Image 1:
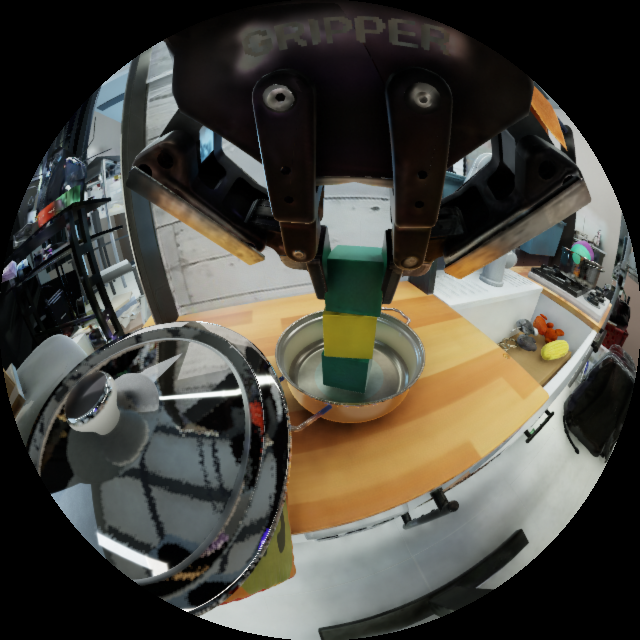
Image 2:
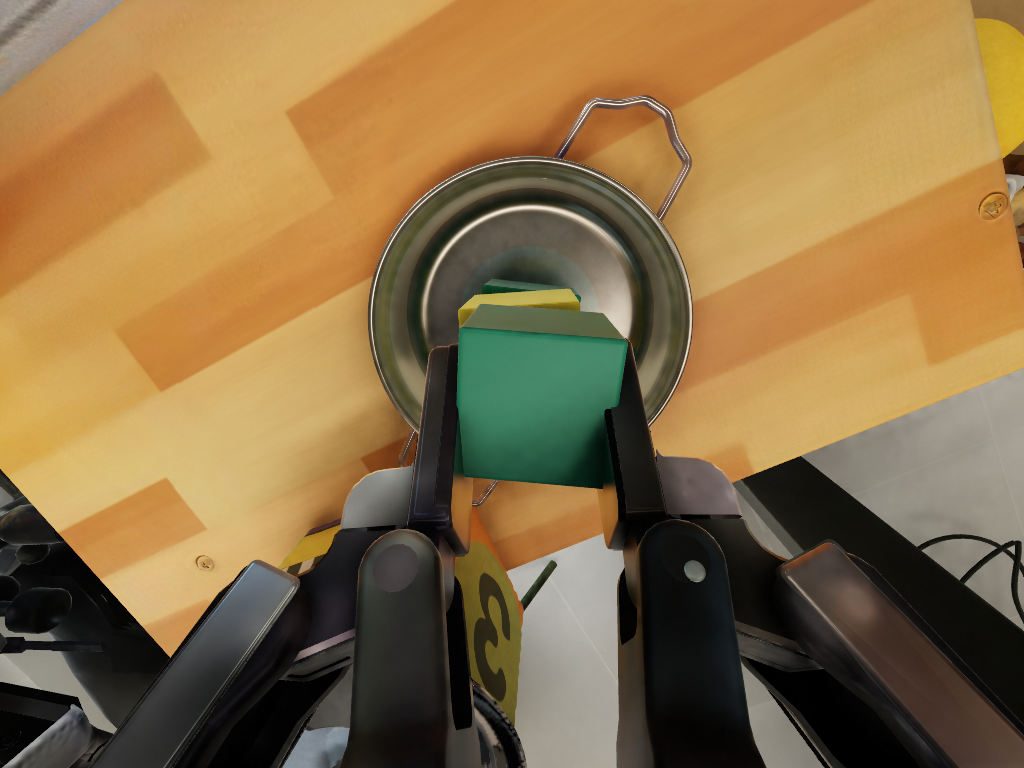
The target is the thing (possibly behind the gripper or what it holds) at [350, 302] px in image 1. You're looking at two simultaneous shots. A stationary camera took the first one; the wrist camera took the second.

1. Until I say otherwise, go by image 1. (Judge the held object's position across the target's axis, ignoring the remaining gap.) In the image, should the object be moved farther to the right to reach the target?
No
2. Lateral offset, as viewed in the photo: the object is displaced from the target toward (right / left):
Right
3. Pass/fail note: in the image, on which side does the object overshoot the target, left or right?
Right
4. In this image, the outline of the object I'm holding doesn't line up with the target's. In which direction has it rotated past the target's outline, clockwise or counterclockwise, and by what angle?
Clockwise, 8°.
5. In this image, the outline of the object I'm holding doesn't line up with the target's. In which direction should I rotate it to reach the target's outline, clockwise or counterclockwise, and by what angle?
Counterclockwise, 8°.
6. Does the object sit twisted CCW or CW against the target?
It sits twisted 8° CW.
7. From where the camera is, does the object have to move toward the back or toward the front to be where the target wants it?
back
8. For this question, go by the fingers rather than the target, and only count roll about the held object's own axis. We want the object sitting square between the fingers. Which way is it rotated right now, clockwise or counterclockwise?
Right now it's rotated clockwise, by 7°.
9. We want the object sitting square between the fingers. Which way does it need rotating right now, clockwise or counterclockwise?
It needs rotating counterclockwise, by 7°.
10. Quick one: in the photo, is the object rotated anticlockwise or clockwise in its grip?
It's rotated clockwise in its grip.
